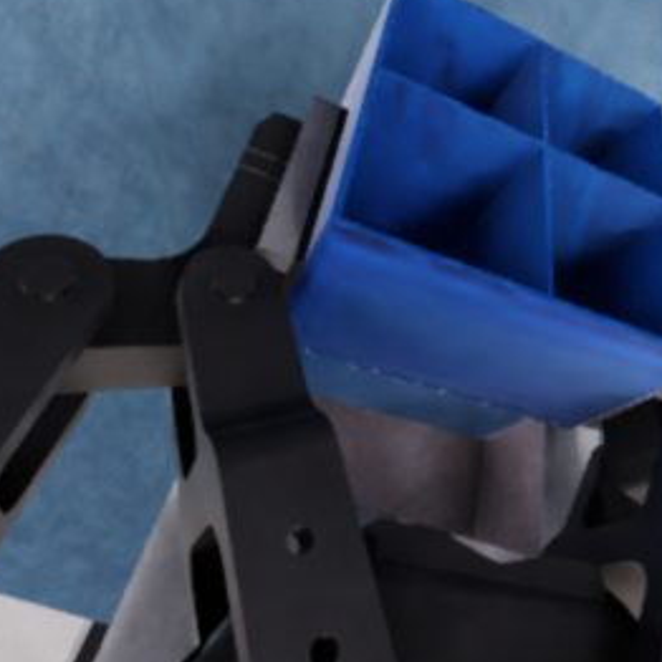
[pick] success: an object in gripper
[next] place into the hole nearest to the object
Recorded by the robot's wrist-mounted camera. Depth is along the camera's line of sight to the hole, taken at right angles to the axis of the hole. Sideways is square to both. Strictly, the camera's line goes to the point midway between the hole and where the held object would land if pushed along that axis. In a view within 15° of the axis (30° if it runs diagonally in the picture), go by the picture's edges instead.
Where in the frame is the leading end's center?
(406, 298)

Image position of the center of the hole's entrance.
(433, 377)

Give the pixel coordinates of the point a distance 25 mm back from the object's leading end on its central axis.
(452, 247)

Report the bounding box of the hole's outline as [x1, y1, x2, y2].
[256, 226, 549, 560]

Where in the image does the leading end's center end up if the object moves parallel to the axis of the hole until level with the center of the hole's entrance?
(401, 304)

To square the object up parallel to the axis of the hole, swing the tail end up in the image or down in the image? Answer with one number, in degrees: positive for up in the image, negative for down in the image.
1

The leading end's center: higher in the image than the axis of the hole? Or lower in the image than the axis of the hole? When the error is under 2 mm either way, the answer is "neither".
higher

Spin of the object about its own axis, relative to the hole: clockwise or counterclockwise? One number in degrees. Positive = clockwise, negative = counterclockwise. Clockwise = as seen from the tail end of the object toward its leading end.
-4

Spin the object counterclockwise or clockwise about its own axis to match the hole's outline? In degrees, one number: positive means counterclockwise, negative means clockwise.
-4

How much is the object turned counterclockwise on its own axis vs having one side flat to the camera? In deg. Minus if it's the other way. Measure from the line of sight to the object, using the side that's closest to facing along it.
28
